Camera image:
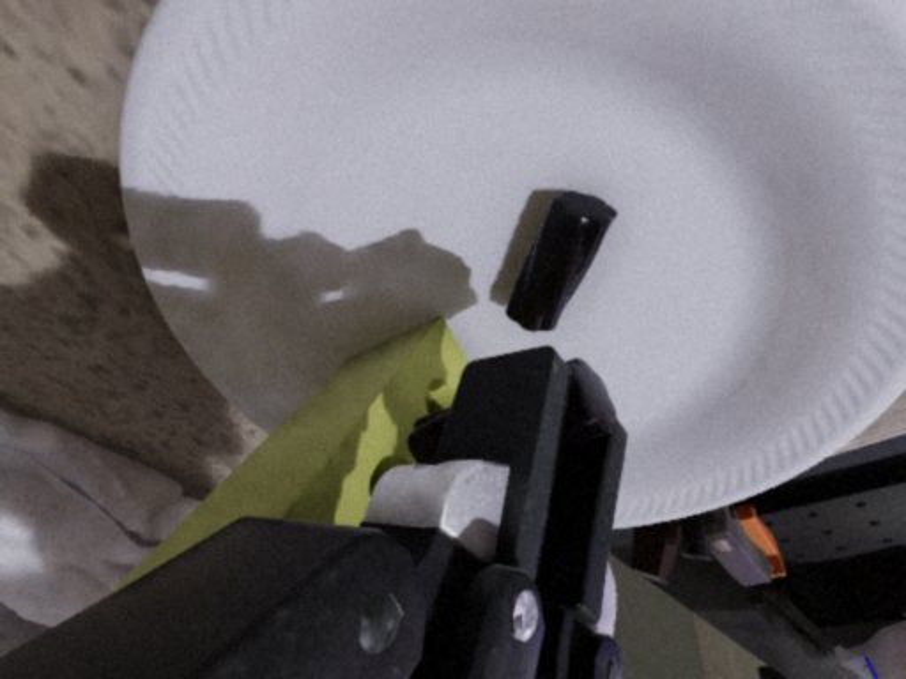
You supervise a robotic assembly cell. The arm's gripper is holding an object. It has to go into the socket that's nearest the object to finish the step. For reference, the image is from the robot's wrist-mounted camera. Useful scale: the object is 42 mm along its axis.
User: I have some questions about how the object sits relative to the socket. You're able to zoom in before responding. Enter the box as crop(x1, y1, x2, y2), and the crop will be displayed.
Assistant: crop(280, 250, 690, 660)
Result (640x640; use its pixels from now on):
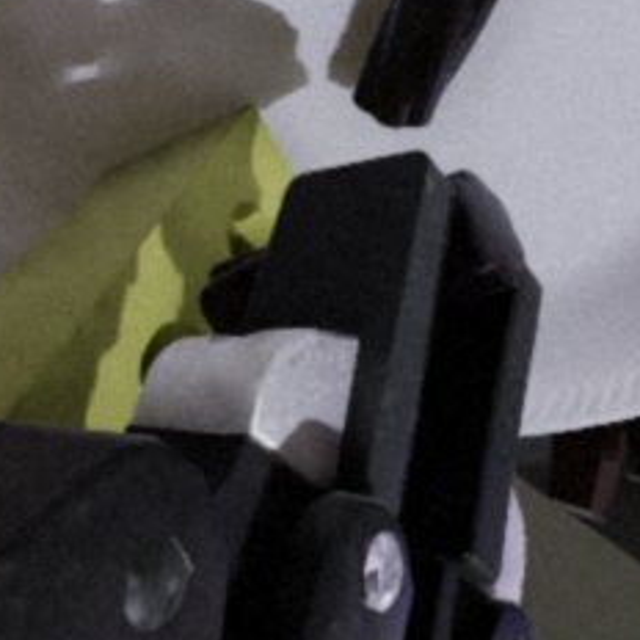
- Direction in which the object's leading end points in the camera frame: [-0.79, 0.40, 0.48]
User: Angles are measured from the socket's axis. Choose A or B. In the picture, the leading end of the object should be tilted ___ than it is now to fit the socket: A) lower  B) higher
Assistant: B
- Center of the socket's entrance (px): (184, 379)
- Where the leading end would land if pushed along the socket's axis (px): (184, 328)
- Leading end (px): (233, 314)
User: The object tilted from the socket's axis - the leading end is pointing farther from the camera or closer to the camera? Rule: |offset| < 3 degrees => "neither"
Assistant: neither
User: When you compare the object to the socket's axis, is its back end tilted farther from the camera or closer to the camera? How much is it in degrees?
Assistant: Closer, 1 degree
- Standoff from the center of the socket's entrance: 9.7 mm
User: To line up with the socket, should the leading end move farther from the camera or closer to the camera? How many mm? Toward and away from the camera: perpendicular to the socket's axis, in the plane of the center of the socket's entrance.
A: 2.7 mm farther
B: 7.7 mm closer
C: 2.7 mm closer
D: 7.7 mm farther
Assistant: C
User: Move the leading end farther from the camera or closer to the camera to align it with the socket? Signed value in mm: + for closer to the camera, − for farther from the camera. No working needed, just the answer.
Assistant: 2.7
